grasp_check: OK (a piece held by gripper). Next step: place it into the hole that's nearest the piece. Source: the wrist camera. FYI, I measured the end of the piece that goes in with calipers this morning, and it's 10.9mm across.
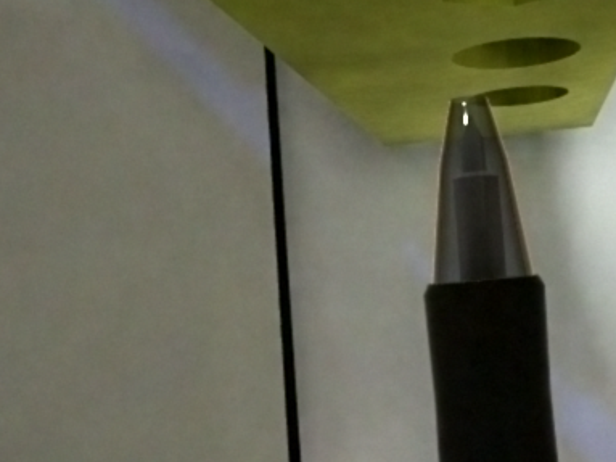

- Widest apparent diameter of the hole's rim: 131 px
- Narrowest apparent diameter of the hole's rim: 29 px
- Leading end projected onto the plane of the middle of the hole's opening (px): [464, 49]
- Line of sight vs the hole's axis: 77.1°
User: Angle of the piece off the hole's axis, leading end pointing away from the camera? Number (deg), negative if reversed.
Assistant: -0.4
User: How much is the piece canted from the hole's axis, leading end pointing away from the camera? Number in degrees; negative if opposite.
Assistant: -0.4
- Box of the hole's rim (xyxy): [451, 37, 581, 69]
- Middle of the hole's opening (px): [516, 54]
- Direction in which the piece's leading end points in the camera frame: [-0.09, -0.99, 0.09]
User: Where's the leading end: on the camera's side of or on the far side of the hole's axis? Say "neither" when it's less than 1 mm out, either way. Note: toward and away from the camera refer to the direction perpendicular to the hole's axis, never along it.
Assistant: Camera's side
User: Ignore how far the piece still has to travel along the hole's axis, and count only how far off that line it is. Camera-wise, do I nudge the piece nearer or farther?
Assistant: farther
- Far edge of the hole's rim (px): [515, 67]
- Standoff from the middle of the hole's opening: 0.5 cm
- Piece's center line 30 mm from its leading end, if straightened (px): [497, 422]
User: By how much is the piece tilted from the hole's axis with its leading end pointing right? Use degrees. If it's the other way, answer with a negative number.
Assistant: 0.4
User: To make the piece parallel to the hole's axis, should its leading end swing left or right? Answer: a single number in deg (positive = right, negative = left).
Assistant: -0.4
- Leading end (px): [468, 99]
